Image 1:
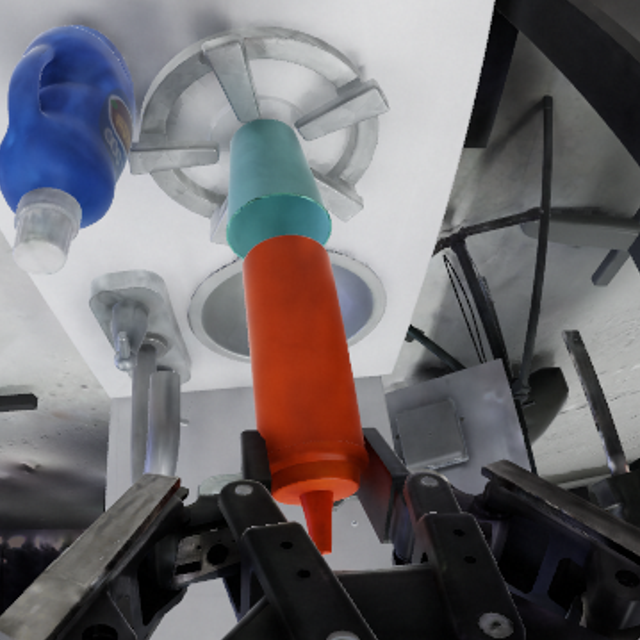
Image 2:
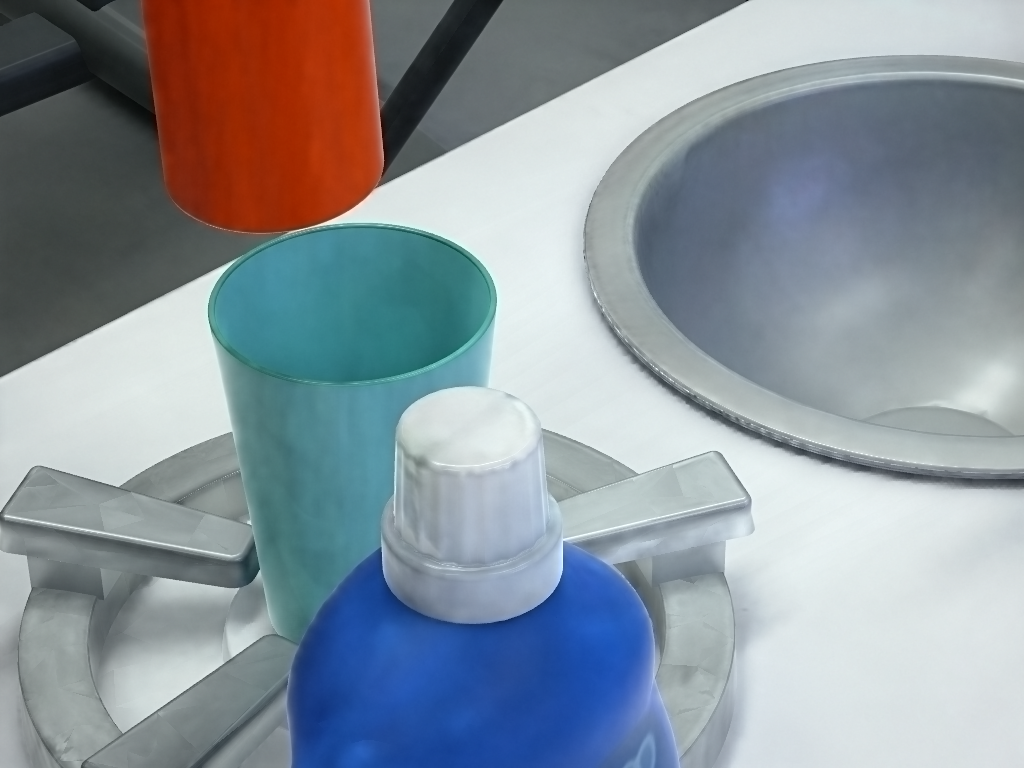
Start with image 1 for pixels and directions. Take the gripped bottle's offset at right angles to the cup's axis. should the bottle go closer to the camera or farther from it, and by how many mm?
farther from the camera, 14.9 mm
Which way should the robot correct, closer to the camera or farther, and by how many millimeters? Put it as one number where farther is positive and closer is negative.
+14.9 mm
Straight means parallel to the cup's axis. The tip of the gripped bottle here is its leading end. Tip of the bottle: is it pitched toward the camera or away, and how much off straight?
Away, 2°
